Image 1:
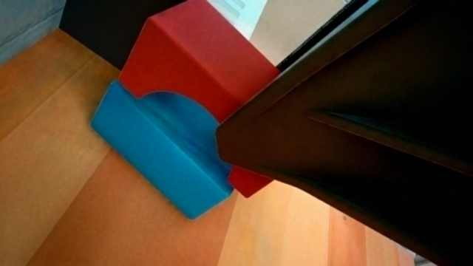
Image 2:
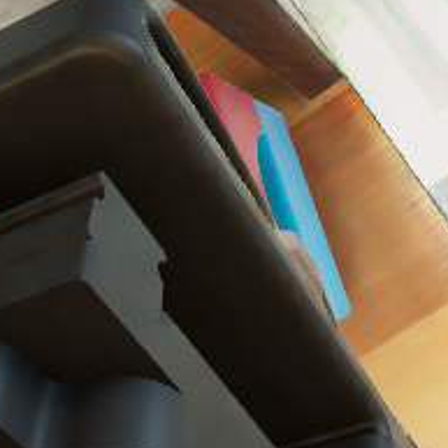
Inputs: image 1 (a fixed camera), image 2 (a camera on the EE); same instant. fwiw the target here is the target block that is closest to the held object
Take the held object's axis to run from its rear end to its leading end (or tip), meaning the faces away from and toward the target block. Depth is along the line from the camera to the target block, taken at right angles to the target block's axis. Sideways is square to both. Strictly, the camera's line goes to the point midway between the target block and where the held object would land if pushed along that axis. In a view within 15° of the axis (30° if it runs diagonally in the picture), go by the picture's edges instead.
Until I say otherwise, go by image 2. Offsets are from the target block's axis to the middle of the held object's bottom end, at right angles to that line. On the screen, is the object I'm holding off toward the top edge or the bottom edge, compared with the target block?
bottom
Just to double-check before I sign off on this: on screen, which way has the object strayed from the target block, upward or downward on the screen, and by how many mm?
Downward, 2 mm
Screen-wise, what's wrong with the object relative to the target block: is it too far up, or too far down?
It's too far down on the screen.
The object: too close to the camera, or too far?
Too close
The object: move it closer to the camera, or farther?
Farther
